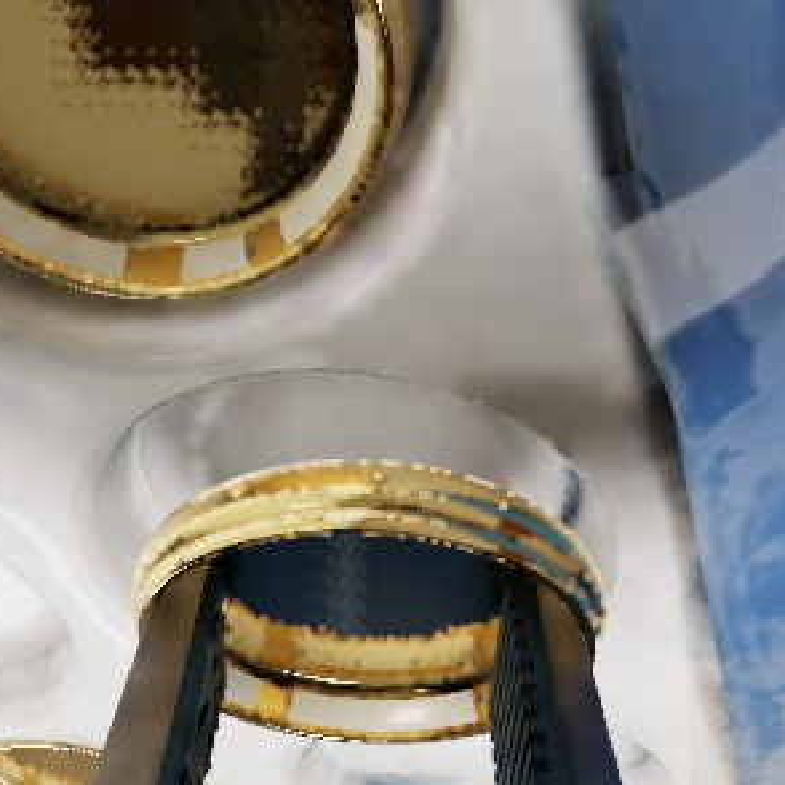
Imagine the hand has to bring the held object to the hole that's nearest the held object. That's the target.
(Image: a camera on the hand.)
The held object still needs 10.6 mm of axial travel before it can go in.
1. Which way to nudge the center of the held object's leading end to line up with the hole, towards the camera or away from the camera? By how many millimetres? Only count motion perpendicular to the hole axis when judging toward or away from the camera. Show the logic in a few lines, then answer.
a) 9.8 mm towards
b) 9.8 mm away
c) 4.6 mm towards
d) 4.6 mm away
Leading end at (367, 587), hole at (345, 565)
Gap along the axis ≈ 10.6 mm
Pushed straight in, it lands at (371, 530)
Its miss has a component of 37.5 px towards the camera
Scale that way ≈ 3.83 px/mm
Offset = 37.5 / 3.83 = 9.8 mm
Answer: b
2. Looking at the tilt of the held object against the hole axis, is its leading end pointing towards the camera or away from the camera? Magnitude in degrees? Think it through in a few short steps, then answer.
Leading end at (367, 587)
10 mm back along its center line: (364, 648)
If it were straight, that would be at (362, 646)
The difference has a component of 2.9 px away from the camera
At about 3.79 px/mm, that's 2.9 / 3.79 = 0.8 mm
Its rear end leans asin(0.8 / 10) = 5° that way, so its leading end points towards the camera
Answer: 5 degrees towards
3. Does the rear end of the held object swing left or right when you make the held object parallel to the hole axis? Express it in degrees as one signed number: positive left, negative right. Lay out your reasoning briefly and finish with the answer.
Leading end at (367, 587)
10 mm back along its center line: (364, 648)
If it were straight, that would be at (362, 646)
The difference has a component of 2.0 px right
At about 7.1 px/mm, that's 2.0 / 7.1 = 0.3 mm
Its rear end leans asin(0.3 / 10) = 2° that way, so its leading end points left
Answer: 2
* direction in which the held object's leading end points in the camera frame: [0.06, -0.78, 0.62]
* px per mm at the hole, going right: 6.2
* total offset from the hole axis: 10.4 mm
